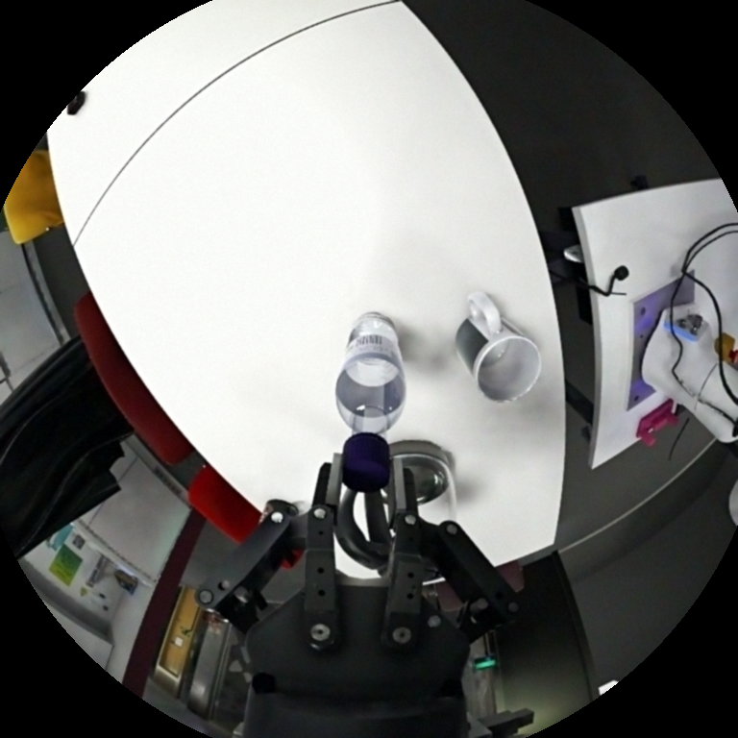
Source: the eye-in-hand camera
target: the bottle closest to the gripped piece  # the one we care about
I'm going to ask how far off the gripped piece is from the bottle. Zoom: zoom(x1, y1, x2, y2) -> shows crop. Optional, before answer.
zoom(310, 360, 450, 500)
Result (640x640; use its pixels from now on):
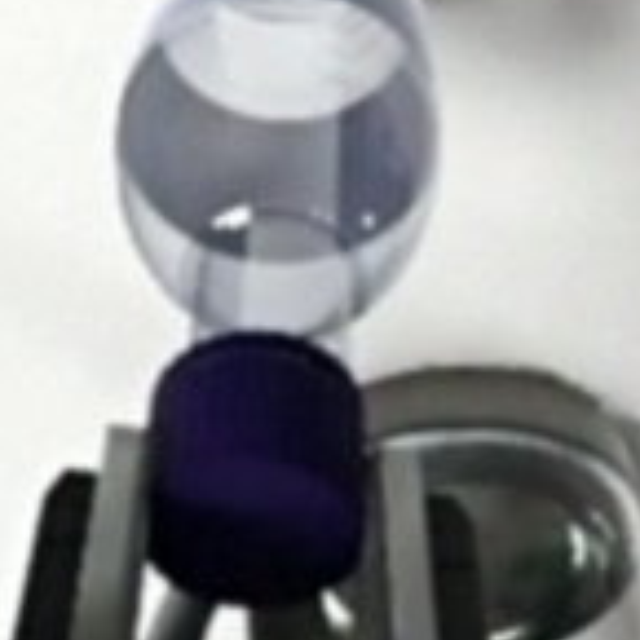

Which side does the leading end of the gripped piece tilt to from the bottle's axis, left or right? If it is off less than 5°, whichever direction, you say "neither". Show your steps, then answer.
Leading end at [257, 407]
20 mm back along its center line: [253, 513]
If it were straight, that would be at [251, 515]
The difference has a component of 1.6 px right
At about 7.88 px/mm, that's 1.6 / 7.88 = 0.2 mm
Its back end leans asin(0.2 / 20) = 1° that way, so its leading end points left
Answer: neither

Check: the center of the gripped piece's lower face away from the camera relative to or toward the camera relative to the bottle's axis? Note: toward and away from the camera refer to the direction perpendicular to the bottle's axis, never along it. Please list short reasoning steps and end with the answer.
Leading end at [257, 407], bottle at [273, 286]
Gap along the axis ≈ 34.4 mm
Pushed straight on, it lands at [264, 258]
Its miss has a component of 27.1 px toward the camera
Scale that way ≈ 4.84 px/mm
Offset = 27.1 / 4.84 = 5.6 mm
Answer: Toward
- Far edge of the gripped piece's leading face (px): [253, 480]
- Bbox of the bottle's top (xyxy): [177, 209, 367, 356]
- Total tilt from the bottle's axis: 1°
